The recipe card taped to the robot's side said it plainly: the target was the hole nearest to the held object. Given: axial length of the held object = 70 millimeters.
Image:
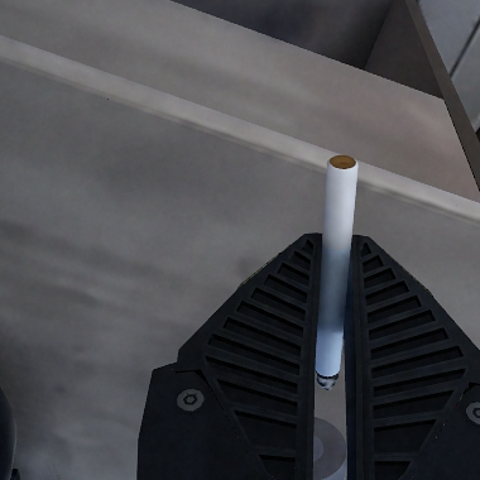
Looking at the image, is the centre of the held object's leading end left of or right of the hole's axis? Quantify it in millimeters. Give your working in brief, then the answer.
Leading end at (325, 385), hole at (305, 447)
Gap along the axis ≈ 23.0 mm
Pushed straight in, it lands at (319, 447)
Its miss has a component of 14.3 px right
Scale that way ≈ 3.58 px/mm
Offset = 14.3 / 3.58 = 4.0 mm
Answer: 4.0 mm right

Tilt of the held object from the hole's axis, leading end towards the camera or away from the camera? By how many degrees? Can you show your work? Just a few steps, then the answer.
If it were straight, the held object would be seen about 47° from end-on
It's seen about 40° from end-on
Its rear end leans 47 - 40 = 7° towards the camera, so its leading end points away from the camera
Answer: 7° away

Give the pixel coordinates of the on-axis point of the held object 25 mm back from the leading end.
(331, 316)

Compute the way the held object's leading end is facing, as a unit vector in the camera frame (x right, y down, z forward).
[-0.05, 0.83, 0.55]

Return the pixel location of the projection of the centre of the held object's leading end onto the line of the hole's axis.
(310, 384)
